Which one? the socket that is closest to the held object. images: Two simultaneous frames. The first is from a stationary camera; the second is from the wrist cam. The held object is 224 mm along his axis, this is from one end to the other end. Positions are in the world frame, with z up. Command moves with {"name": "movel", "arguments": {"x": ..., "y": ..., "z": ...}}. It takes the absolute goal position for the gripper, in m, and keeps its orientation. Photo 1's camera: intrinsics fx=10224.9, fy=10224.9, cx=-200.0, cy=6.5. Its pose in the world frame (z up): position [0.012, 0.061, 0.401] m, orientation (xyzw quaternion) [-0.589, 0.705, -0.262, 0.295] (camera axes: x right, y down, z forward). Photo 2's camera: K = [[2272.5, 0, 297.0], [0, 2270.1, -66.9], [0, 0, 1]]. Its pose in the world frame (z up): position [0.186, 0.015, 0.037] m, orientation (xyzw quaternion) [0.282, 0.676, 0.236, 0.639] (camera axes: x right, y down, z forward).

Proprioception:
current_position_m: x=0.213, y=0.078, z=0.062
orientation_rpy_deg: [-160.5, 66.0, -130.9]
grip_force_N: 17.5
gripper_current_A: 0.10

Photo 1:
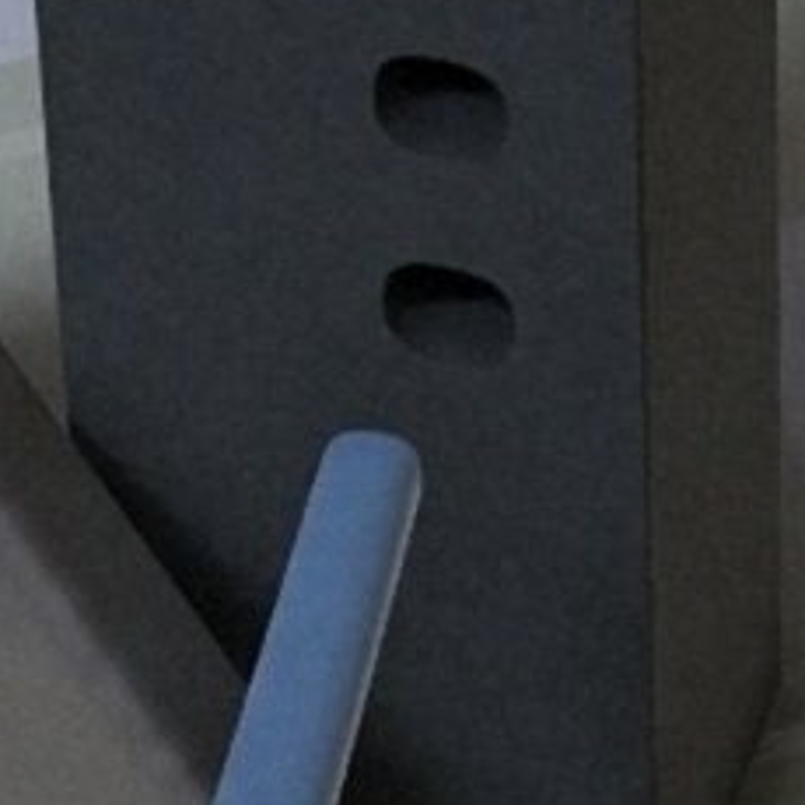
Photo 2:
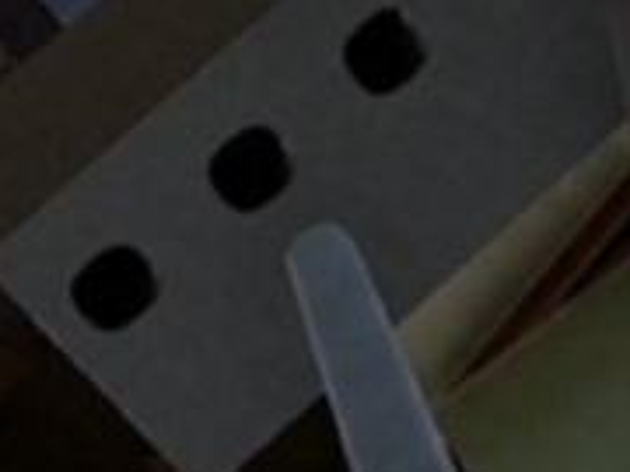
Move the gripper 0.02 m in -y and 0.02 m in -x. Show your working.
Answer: Now at x=0.213, y=0.078, z=0.062
Move by x=-0.020, y=-0.020, z=0.000
x: 0.213 - 0.020 = 0.193
y: 0.078 - 0.020 = 0.058
z: 0.062 + 0.000 = 0.062
Answer: {"name": "movel", "arguments": {"x": 0.193, "y": 0.058, "z": 0.062}}
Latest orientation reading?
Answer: [-160.5, 66.0, -130.9]
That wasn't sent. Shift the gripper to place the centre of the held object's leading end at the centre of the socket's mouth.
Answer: {"name": "movel", "arguments": {"x": 0.236, "y": 0.071, "z": 0.062}}
